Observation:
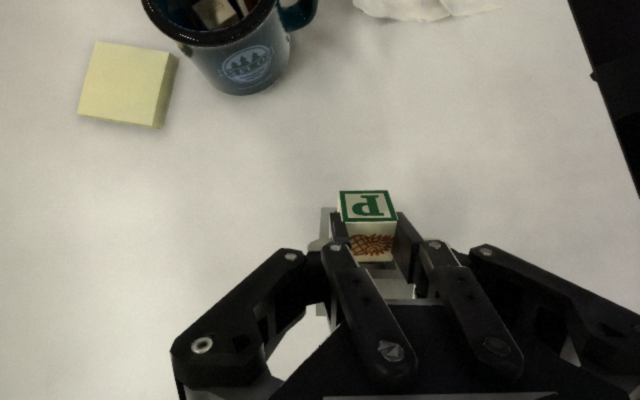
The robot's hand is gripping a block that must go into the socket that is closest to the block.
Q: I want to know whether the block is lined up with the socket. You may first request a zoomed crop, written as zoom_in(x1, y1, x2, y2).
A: zoom_in(310, 190, 430, 310)
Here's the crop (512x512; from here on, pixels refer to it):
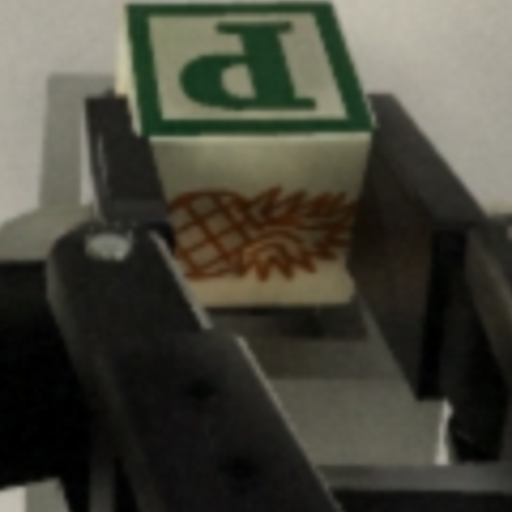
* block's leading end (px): (224, 231)
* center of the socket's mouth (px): (227, 270)
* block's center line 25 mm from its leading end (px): (239, 90)
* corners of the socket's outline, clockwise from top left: (106, 212), (326, 216), (370, 340), (110, 334)
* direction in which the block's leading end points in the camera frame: [0.00, 0.81, 0.58]
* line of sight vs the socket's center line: 60°
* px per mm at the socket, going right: 7.2
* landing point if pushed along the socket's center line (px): (222, 264)
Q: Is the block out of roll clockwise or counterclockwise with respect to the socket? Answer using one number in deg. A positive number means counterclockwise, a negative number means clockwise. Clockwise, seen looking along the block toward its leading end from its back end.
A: 3
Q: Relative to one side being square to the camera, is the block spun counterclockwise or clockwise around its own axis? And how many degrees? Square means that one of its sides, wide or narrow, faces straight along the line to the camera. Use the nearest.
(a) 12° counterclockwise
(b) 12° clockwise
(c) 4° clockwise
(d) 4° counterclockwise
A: a
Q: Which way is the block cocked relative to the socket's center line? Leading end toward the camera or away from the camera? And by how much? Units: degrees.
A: away, 15°
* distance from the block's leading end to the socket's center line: 2 mm
